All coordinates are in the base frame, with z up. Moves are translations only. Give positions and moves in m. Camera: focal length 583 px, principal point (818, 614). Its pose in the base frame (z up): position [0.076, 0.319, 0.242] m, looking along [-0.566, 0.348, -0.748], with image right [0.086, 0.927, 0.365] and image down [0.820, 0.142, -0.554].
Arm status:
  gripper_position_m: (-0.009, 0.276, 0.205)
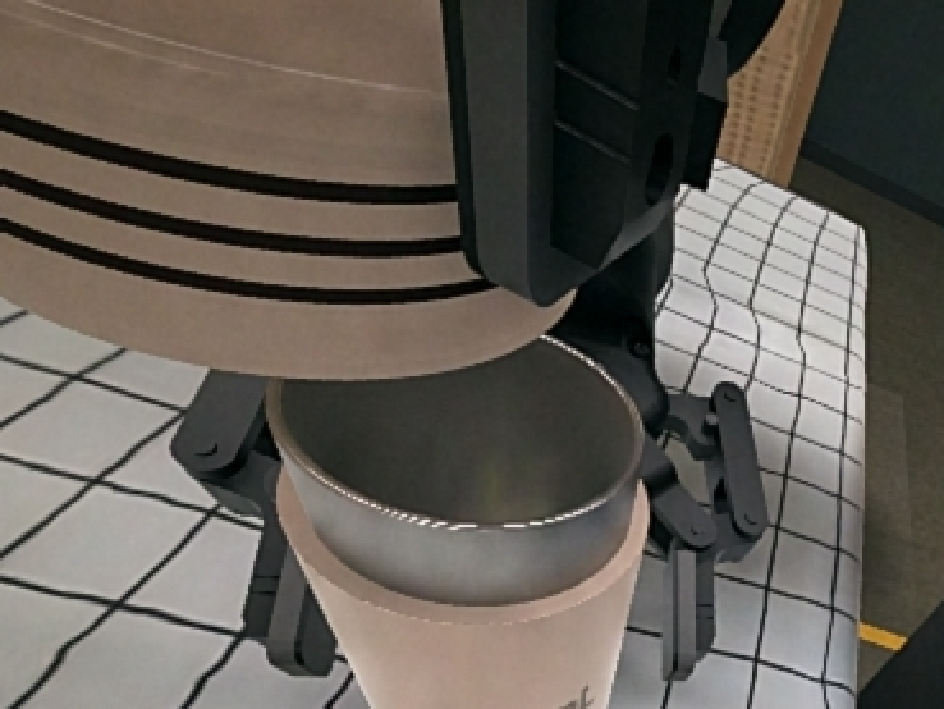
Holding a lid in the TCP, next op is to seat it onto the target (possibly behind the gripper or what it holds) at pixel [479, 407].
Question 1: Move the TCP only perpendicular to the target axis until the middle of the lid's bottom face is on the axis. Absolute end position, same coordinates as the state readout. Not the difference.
(-0.010, 0.293, 0.205)
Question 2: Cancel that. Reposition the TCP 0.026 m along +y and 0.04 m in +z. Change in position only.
(0.000, 0.026, 0.040)
